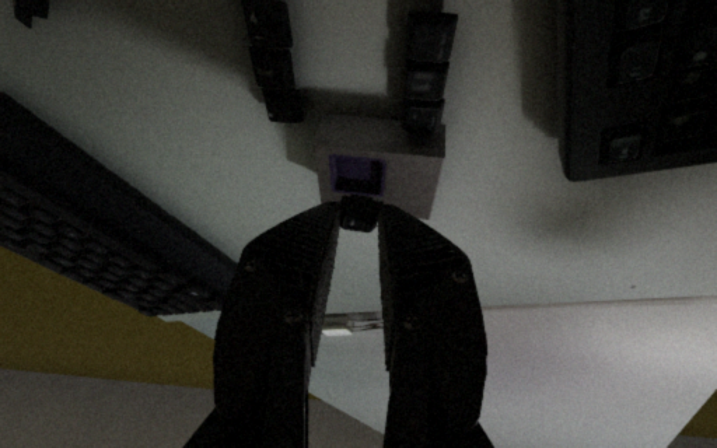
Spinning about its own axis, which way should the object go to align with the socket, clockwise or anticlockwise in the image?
It should go anticlockwise.
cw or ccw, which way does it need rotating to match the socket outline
ccw
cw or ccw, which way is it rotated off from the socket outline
cw
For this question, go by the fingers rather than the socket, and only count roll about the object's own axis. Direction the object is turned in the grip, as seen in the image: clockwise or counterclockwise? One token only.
clockwise
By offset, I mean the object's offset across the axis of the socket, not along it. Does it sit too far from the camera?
No.
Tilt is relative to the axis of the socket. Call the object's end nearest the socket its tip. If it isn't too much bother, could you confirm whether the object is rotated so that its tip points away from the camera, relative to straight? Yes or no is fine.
Yes
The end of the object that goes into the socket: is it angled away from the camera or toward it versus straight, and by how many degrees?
Away from the camera, 5°
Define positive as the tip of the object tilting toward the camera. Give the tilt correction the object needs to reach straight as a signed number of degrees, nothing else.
5
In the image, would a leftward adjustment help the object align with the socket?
Yes
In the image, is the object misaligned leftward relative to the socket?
No
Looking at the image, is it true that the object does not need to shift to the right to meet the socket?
Yes
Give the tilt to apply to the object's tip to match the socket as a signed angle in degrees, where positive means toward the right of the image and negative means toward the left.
+6°
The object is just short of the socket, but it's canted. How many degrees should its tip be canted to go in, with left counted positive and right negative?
-6°
